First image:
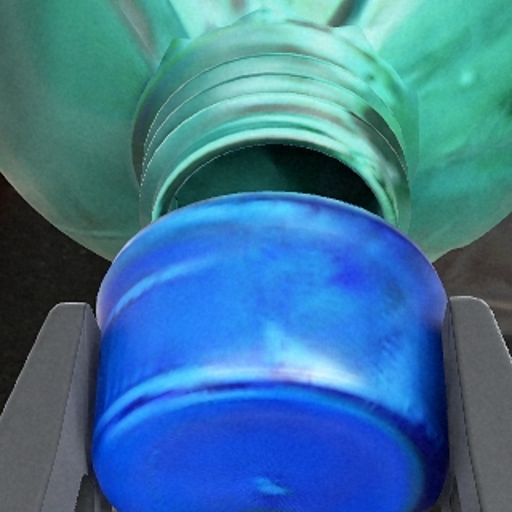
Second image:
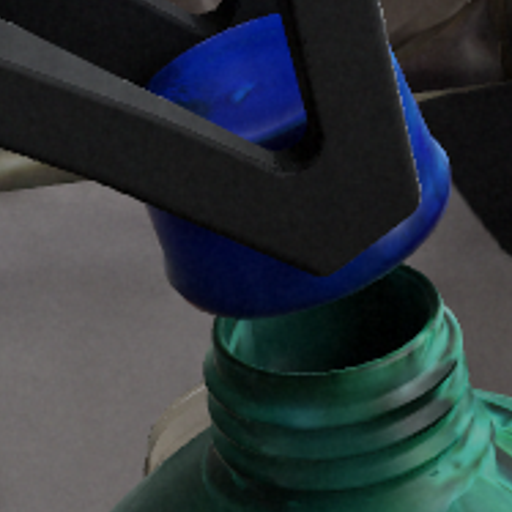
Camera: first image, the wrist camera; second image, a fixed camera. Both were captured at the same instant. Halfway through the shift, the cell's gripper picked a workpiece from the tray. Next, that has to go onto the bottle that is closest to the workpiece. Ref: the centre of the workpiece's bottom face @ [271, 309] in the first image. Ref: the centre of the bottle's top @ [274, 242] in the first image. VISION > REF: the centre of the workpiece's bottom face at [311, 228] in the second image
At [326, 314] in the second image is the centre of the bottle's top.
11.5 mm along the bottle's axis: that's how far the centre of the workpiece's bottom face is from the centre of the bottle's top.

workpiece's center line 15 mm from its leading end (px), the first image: [269, 435]
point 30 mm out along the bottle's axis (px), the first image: [275, 440]
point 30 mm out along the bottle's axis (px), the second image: [289, 88]
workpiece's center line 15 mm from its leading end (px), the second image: [266, 122]
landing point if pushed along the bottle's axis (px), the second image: [325, 313]
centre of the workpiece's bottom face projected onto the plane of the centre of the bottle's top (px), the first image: [271, 242]
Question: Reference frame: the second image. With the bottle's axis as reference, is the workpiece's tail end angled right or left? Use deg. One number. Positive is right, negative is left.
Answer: -12
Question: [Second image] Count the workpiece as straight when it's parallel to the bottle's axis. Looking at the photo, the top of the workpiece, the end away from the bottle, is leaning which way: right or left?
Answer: left
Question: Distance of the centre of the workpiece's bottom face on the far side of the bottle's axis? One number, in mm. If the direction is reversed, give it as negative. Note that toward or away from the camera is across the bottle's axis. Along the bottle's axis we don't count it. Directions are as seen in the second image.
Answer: 0.4
